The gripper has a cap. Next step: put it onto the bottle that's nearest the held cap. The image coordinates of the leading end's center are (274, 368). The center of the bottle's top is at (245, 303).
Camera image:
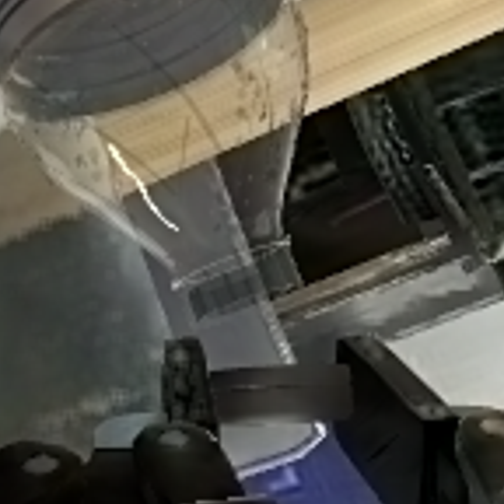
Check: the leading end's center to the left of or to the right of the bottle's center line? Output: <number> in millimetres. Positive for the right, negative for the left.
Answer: 0.6
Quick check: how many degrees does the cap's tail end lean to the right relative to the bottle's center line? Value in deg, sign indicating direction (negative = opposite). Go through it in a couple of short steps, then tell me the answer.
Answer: Leading end at (274, 368)
10 mm back along its center line: (279, 425)
If it were straight, that would be at (296, 421)
The difference has a component of 16.5 px to the left
At about 5.59 px/mm, that's 16.5 / 5.59 = 3.0 mm
Its tail end leans asin(3.0 / 10) = 17° that way, so its leading end points to the right
Answer: -17
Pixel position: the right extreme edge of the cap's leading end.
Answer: (349, 364)
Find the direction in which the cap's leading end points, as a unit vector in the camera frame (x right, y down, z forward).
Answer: [-0.05, -0.97, 0.23]
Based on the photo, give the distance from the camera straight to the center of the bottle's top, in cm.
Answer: 18.0 cm
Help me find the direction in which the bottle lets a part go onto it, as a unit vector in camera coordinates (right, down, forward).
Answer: [-0.34, -0.91, 0.25]
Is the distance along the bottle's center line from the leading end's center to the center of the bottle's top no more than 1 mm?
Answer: No
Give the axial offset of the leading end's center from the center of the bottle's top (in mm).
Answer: 14.2 mm
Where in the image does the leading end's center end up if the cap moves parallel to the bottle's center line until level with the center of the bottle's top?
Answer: (245, 295)
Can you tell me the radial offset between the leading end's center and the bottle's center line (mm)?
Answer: 13.0 mm
